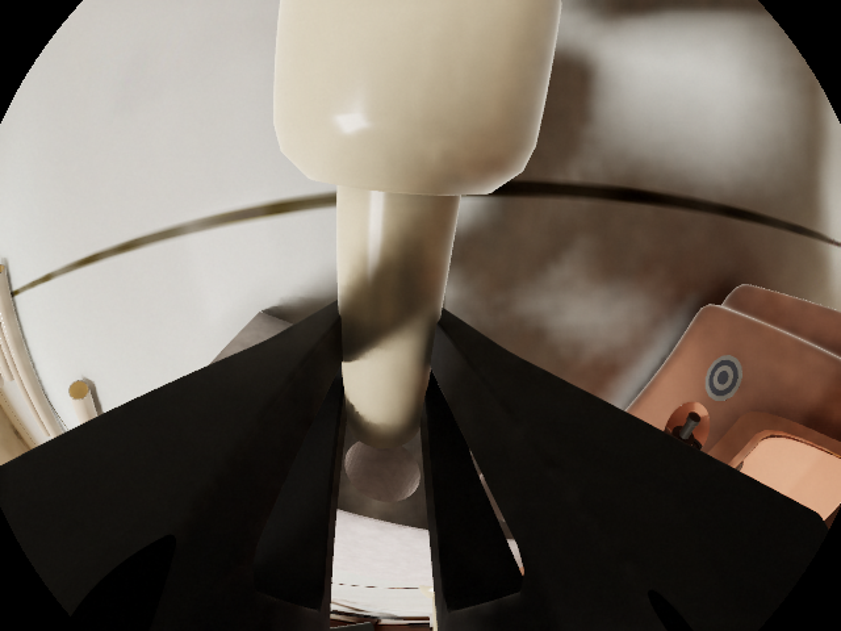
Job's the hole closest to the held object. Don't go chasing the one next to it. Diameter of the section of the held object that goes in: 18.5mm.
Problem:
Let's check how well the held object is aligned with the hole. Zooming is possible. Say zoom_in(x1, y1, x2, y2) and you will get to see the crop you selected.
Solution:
zoom_in(180, 130, 620, 570)
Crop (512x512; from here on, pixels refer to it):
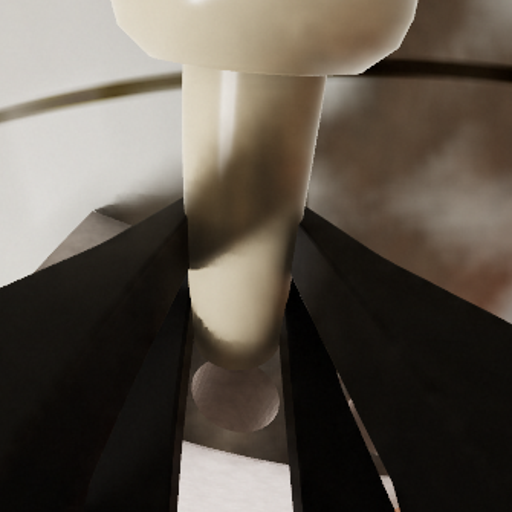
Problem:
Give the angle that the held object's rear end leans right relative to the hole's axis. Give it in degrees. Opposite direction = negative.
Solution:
-13.4
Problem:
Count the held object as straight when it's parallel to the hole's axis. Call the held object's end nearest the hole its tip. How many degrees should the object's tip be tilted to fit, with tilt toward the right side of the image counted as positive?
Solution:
-13.4°
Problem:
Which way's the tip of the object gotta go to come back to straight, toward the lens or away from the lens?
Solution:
Toward
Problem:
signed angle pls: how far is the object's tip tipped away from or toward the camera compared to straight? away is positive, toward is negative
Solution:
+4.8°
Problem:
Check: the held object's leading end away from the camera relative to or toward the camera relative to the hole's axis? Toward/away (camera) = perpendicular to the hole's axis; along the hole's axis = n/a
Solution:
Away
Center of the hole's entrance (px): [236, 392]
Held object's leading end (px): [236, 339]
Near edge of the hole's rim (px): [220, 427]
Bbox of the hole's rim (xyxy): [191, 357, 278, 432]
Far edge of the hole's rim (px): [250, 362]
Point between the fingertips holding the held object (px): [240, 225]
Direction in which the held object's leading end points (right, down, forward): [-0.11, 0.87, 0.49]
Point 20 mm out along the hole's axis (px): [266, 335]
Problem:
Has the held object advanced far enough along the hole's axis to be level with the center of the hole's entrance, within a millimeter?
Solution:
No
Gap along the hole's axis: 1.2 cm
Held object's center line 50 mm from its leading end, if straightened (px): [341, 98]
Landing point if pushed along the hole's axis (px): [222, 371]
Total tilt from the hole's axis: 14.2°
